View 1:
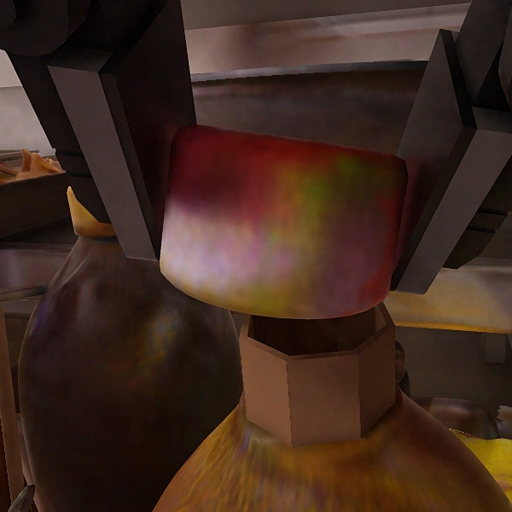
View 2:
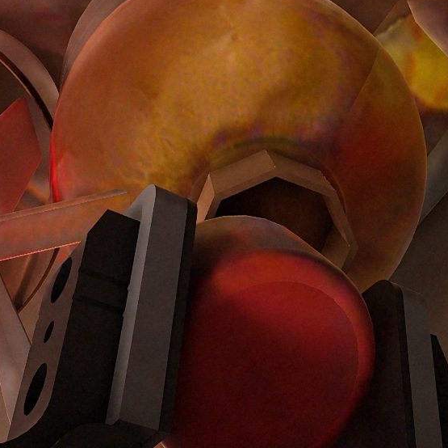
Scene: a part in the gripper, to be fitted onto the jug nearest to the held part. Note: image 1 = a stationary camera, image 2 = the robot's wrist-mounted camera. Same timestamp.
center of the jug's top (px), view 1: (316, 316)
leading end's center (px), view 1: (277, 276)
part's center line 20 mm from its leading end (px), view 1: (295, 153)
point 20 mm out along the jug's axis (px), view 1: (310, 215)
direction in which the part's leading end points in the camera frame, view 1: [-0.15, 0.98, 0.13]
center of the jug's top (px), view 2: (276, 251)
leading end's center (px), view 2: (226, 318)
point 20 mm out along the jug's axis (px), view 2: (292, 290)
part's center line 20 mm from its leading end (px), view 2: (266, 369)
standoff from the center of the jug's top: 12.9 mm
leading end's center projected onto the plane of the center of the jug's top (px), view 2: (221, 291)
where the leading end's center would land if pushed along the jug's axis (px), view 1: (282, 348)
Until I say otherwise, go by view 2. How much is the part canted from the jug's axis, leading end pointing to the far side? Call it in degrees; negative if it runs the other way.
-4
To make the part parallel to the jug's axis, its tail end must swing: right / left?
left
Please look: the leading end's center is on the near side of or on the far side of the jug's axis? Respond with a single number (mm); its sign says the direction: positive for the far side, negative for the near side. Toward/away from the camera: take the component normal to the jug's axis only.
4.1
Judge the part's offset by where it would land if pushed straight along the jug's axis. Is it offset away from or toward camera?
Away
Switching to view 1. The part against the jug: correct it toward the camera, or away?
away
